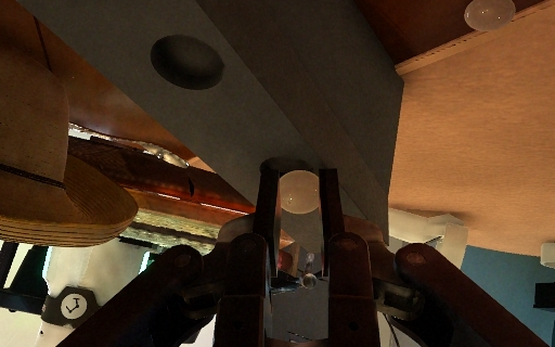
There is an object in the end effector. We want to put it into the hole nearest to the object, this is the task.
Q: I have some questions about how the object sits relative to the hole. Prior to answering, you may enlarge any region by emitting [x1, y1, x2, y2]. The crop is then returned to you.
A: [250, 110, 410, 270]
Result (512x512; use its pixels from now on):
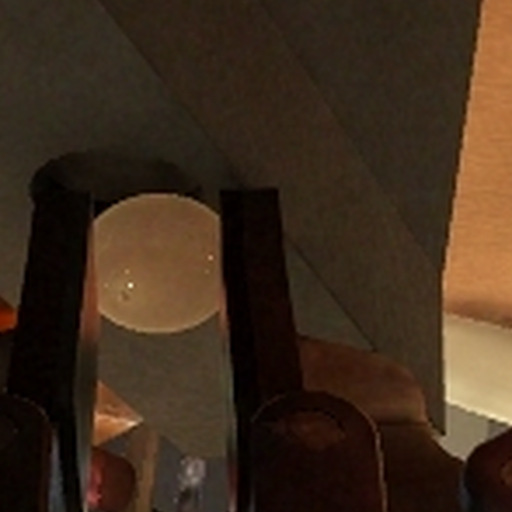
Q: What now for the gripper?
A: Swing the object's tail end 2° to the left and 23° away from the viewer, pivoting on its leading end. Move the object 5.8 mm to the left and 1.2 mm toward the viewer. Then guide it straight in.
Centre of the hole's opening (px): [116, 198]
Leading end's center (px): [158, 244]
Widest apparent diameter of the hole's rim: 177 px
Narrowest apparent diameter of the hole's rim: 91 px
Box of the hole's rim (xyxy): [29, 149, 205, 242]
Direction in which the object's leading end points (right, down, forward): [0.06, -0.59, 0.81]
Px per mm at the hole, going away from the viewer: 4.1
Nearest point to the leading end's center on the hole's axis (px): [112, 234]
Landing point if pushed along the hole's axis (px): [162, 208]
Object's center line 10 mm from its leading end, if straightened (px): [151, 315]
